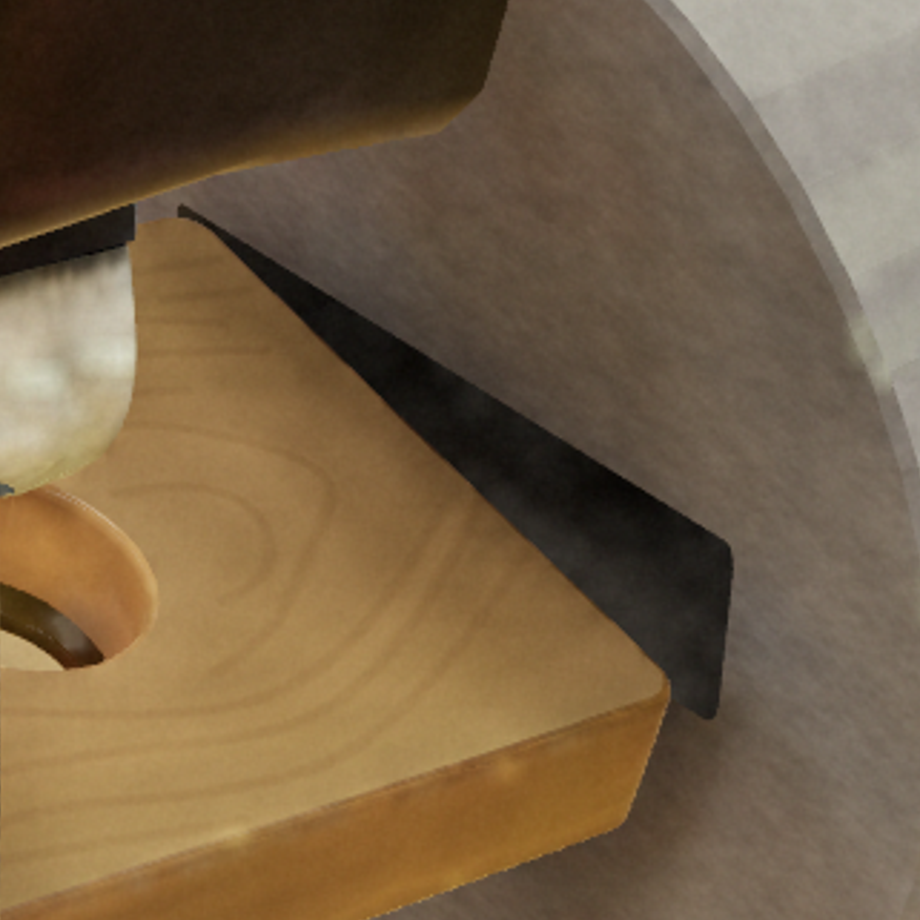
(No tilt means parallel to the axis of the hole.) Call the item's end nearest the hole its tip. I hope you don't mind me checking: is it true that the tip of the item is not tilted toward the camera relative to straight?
Yes

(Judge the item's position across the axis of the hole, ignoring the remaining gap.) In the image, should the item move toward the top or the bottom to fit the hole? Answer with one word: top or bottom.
top

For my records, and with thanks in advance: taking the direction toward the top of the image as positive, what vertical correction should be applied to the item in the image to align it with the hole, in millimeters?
+1 mm

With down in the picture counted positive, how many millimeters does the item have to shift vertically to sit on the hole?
-1 mm

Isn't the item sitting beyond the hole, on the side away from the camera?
No

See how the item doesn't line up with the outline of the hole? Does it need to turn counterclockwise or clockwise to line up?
counterclockwise

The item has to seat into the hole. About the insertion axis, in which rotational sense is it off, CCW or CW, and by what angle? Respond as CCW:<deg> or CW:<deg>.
CW:11

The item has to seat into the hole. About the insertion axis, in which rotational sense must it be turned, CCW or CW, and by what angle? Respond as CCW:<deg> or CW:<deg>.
CCW:11

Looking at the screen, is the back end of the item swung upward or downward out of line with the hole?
upward

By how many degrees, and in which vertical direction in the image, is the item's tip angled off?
7° down

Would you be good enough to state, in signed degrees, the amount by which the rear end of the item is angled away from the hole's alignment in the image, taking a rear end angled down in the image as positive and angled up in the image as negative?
-7°
